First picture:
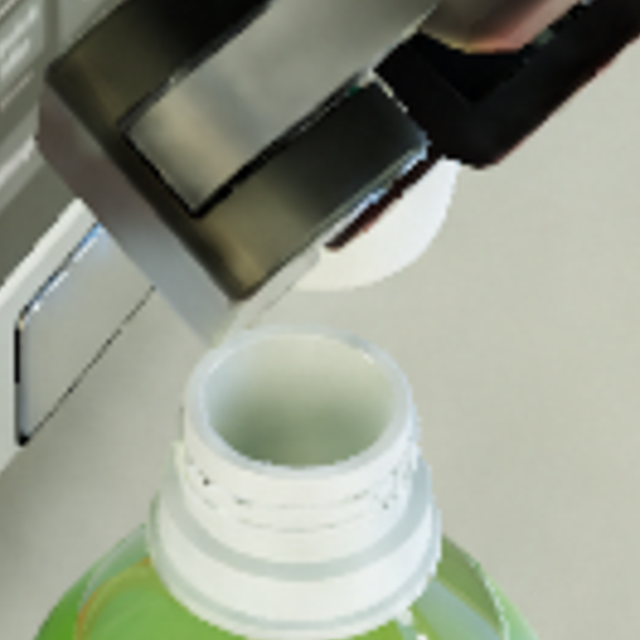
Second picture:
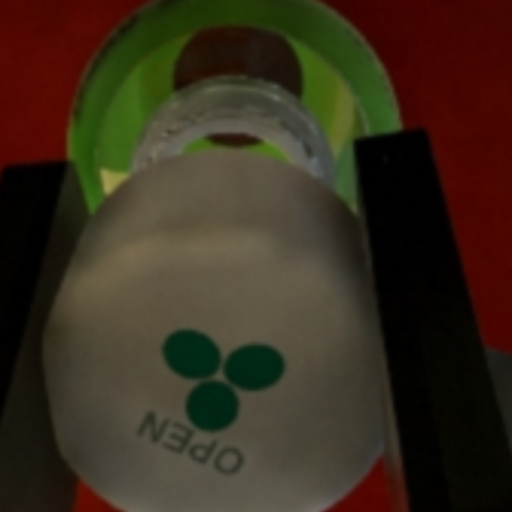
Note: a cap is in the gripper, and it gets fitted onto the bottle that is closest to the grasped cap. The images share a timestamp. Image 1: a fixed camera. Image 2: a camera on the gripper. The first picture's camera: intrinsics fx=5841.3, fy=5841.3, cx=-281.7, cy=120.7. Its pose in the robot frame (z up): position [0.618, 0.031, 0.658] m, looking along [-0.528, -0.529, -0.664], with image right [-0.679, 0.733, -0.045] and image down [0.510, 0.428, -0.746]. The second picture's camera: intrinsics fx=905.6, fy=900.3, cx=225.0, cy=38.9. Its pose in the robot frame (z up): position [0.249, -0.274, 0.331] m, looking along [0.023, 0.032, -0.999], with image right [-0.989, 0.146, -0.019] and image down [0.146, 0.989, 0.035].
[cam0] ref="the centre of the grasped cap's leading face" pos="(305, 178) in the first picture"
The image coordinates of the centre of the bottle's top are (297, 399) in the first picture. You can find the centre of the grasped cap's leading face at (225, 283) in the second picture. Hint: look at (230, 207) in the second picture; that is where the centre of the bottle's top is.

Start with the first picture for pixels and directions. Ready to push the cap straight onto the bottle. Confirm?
Not yet. Tilt the cap's back end 8° to the left and 11° away from the viewer, pivoting on its leading end. Then slide it straight on.
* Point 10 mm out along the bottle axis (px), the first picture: (299, 333)
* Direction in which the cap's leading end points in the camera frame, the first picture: [-0.09, 0.59, 0.80]
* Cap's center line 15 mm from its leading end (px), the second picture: (217, 379)
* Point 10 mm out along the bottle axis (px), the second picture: (229, 225)
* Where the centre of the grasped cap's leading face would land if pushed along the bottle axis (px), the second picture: (230, 209)
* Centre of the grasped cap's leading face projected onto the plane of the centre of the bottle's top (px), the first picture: (298, 401)
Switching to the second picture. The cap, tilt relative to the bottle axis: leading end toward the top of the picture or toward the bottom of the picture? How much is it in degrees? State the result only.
Up, 14°
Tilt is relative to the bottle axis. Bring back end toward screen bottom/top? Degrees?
Toward screen top, 14°
